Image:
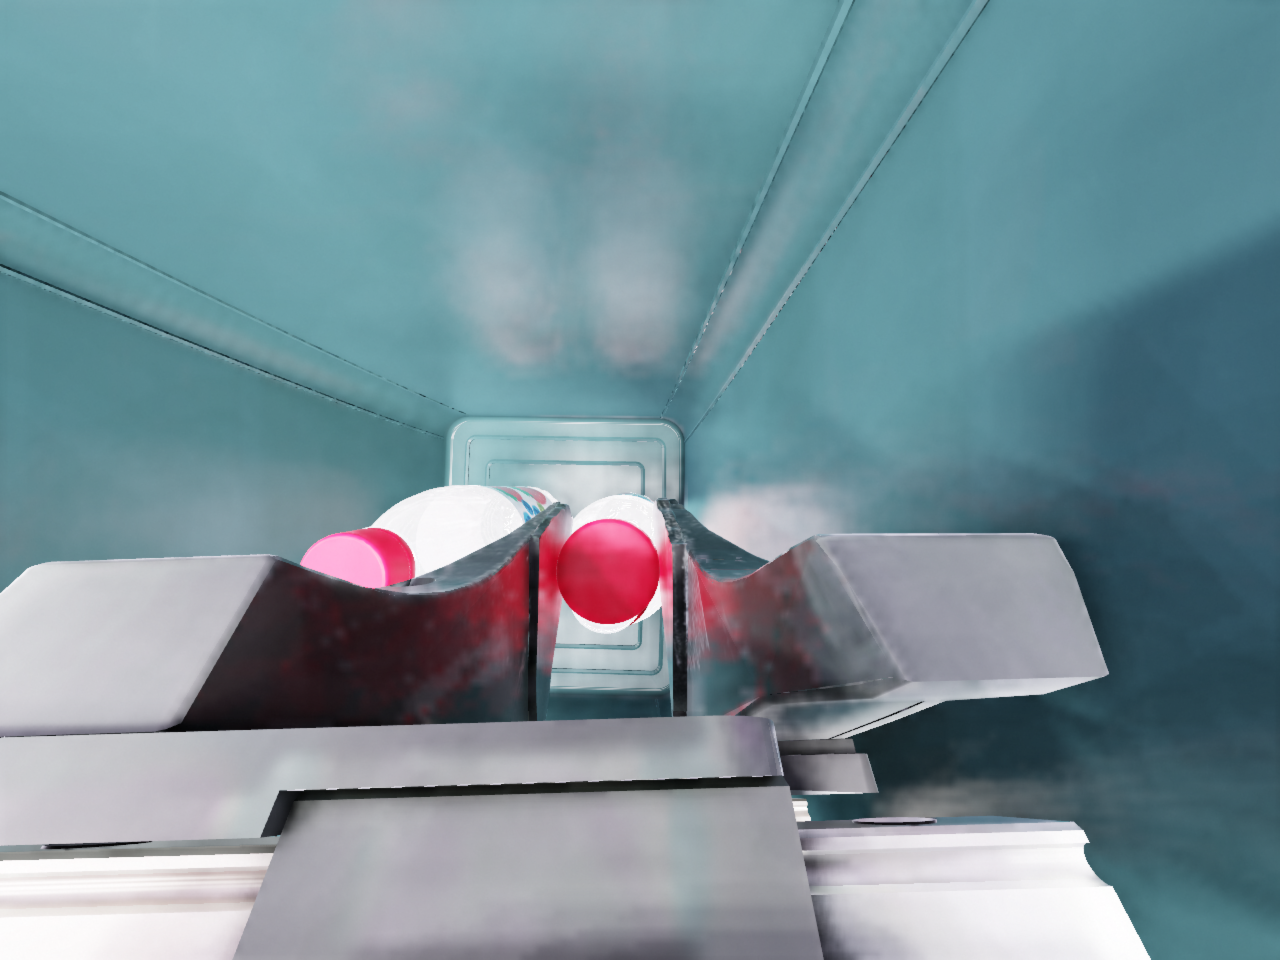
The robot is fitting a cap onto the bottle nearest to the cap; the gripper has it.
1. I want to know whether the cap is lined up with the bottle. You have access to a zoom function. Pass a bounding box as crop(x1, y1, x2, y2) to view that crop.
crop(510, 440, 740, 670)
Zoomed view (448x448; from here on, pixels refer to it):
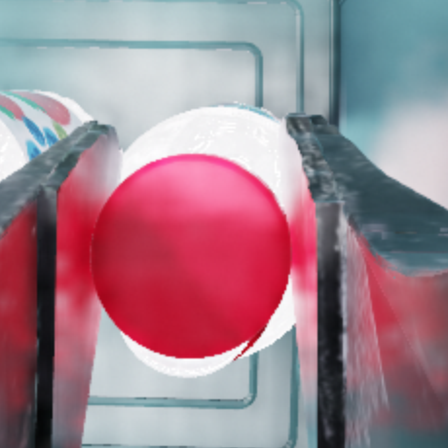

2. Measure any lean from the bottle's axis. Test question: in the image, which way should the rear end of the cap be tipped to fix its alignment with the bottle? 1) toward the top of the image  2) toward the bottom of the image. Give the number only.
2

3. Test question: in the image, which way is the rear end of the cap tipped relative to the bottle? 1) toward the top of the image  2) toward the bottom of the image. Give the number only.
1

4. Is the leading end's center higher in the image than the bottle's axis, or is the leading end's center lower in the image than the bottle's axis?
Higher

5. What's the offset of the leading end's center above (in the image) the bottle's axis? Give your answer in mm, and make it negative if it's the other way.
10.7
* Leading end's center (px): (197, 247)
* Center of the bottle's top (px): (186, 305)
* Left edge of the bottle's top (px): (114, 305)
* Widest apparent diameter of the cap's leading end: 192 px
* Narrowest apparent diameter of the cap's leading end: 187 px
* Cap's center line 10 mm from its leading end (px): (192, 253)
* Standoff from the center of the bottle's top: 3.2 mm
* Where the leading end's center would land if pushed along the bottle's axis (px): (199, 243)
